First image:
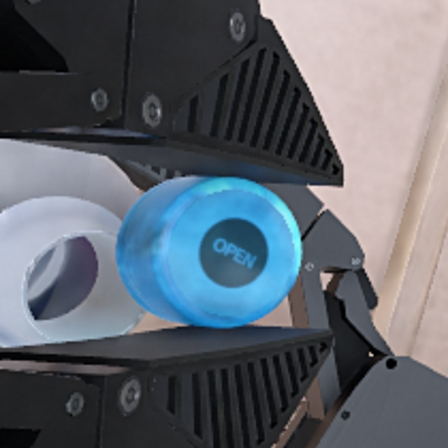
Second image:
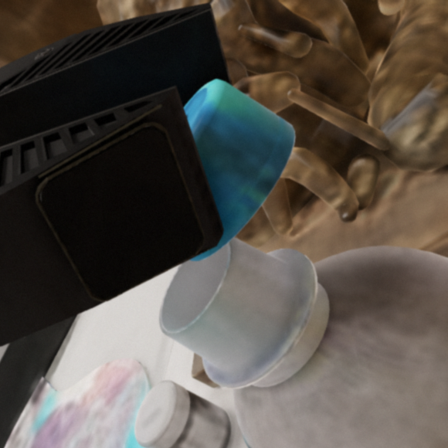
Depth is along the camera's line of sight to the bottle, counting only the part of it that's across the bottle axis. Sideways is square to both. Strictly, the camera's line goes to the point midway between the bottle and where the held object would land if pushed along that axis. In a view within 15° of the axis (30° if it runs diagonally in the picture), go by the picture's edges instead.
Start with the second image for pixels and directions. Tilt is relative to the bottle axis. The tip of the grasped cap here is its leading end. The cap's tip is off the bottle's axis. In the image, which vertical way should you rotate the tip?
Up

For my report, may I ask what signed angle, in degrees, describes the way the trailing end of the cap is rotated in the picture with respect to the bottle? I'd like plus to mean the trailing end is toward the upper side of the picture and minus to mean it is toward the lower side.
+2°

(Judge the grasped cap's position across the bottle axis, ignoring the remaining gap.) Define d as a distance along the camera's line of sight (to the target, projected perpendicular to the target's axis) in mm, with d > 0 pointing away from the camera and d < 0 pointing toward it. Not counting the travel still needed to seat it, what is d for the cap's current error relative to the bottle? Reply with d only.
-3.5

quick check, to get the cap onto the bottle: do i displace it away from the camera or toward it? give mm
away from the camera, 3.5 mm

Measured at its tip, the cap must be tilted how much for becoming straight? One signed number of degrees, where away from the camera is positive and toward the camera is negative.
+6°

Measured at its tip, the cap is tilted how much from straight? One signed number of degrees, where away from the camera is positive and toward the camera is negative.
-6°

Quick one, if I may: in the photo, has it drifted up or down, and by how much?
Up, 19.5 mm

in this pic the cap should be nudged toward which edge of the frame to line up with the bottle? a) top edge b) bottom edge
b

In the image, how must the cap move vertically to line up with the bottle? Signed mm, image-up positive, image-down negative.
-19.5 mm
